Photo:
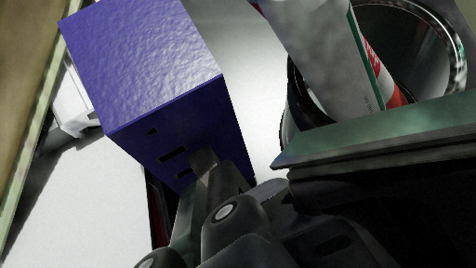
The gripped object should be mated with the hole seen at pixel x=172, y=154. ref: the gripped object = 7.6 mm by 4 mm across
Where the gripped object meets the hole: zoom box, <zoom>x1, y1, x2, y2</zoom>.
<zoom>140, 80, 250, 190</zoom>
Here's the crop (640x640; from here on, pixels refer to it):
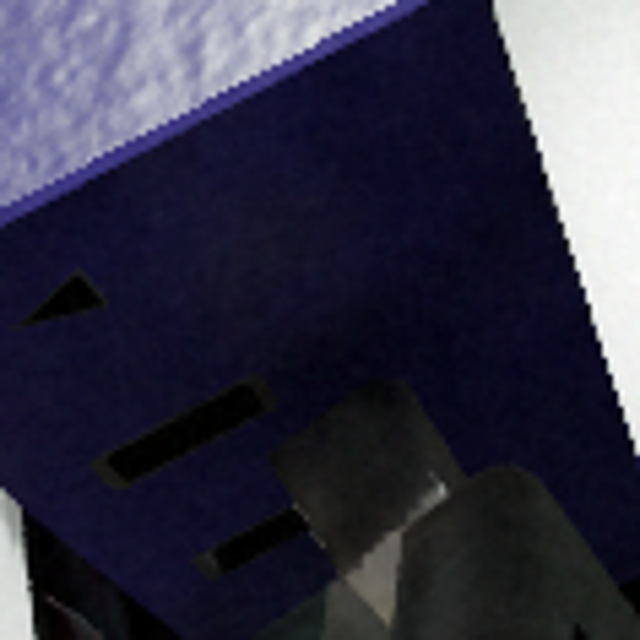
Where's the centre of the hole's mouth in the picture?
(186, 433)
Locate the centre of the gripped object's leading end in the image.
(333, 414)
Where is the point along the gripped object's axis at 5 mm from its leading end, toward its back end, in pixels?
(383, 495)
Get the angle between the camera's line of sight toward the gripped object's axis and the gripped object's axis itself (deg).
77
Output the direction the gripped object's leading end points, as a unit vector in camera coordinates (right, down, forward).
[-0.53, -0.82, 0.20]
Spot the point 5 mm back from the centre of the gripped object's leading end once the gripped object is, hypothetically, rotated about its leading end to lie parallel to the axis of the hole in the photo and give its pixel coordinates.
(375, 495)
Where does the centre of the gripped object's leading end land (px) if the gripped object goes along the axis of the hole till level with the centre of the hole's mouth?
(307, 362)
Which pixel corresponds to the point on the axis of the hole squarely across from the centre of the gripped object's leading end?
(211, 485)
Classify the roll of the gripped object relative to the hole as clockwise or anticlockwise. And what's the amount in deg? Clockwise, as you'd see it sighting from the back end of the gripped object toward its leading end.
20° anticlockwise
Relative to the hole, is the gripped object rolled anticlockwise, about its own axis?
yes
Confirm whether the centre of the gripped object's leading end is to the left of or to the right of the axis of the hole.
right
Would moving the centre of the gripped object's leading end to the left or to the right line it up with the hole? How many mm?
7 mm left
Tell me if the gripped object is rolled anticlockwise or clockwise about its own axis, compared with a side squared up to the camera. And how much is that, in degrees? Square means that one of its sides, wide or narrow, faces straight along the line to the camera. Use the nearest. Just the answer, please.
21° anticlockwise
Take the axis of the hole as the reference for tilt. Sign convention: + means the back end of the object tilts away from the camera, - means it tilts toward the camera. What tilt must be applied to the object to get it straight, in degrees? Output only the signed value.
-8
